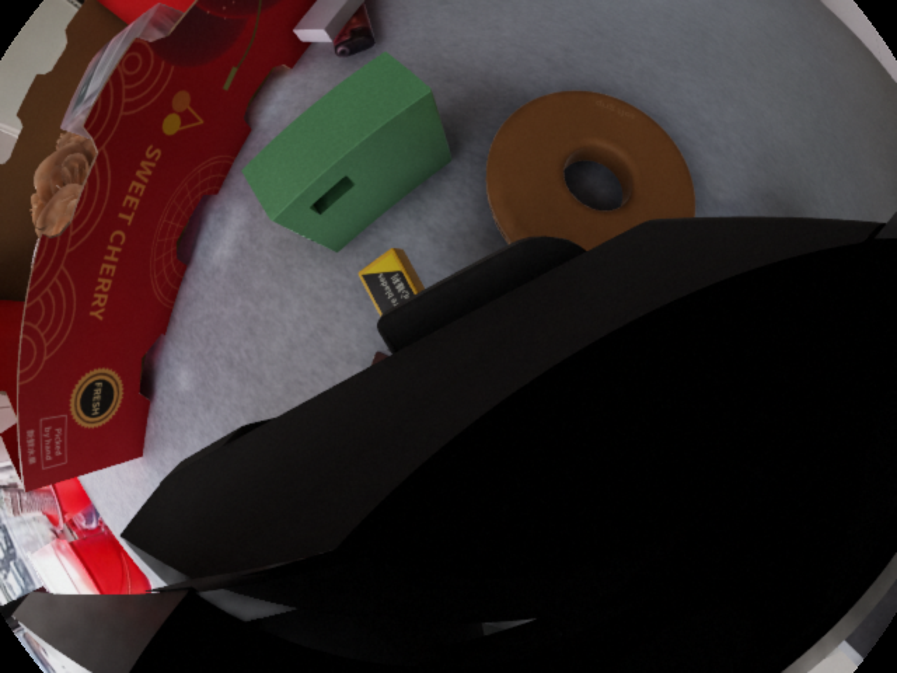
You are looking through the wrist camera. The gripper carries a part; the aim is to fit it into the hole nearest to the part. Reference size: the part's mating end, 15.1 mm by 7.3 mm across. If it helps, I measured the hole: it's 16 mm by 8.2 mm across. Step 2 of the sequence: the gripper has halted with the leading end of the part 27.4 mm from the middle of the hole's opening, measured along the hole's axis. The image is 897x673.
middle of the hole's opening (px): (332, 195)
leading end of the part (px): (379, 260)
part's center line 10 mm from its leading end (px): (394, 287)
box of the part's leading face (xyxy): [356, 246, 403, 272]
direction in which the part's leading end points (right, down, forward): [-0.48, -0.87, 0.01]
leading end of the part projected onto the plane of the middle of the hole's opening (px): (336, 202)
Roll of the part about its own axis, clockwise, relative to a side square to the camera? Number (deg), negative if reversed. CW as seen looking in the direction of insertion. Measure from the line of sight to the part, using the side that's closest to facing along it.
-25
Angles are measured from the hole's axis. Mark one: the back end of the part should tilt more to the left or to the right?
right
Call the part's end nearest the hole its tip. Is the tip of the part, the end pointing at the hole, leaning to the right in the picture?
Yes
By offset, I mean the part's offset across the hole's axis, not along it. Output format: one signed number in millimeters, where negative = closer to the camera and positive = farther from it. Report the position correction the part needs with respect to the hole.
-5
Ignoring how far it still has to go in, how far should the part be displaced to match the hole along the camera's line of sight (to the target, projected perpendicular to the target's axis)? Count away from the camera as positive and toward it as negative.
-5 mm
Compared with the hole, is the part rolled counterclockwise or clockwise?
counterclockwise
